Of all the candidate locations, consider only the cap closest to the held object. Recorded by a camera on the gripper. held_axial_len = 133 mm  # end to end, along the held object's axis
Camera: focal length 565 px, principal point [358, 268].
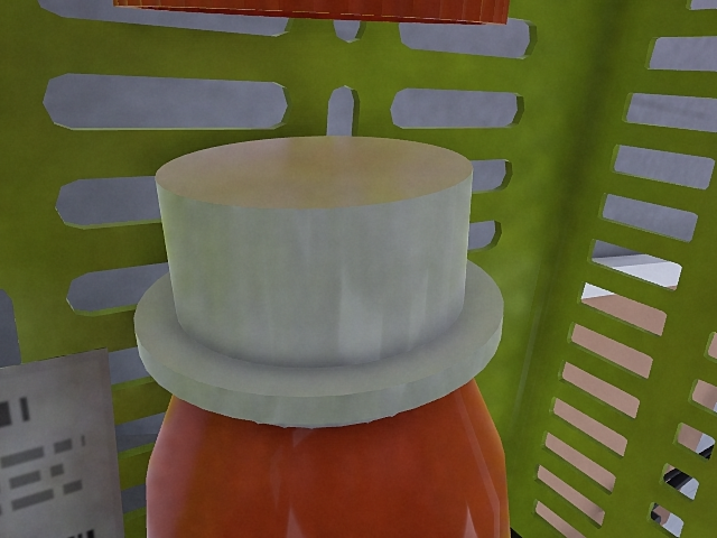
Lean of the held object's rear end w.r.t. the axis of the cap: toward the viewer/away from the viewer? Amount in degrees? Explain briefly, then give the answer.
If it were straight, the held object would be seen about 103° from end-on
It's seen about 103° from end-on
Its rear end leans 103 - 103 = 0°
So: 0°
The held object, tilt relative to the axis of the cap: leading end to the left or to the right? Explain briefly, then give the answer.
Leading end at [316, 163]
50 mm back along its center line: [330, 504]
If it were straight, that would be at [312, 505]
The difference has a component of 18.4 px to the right
At about 6.9 px/mm, that's 18.4 / 6.9 = 2.7 mm
Its rear end leans asin(2.7 / 50) = 3° that way, so its leading end points to the left
So: Left
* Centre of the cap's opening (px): [315, 16]
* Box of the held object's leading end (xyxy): [155, 136, 473, 208]
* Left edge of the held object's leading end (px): [160, 167]
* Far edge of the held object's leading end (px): [316, 136]
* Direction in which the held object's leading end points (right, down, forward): [-0.01, -0.92, -0.39]
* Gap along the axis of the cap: 14.9 mm
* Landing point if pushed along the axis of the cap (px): [318, 16]
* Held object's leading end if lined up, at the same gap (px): [314, 156]
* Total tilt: 3°
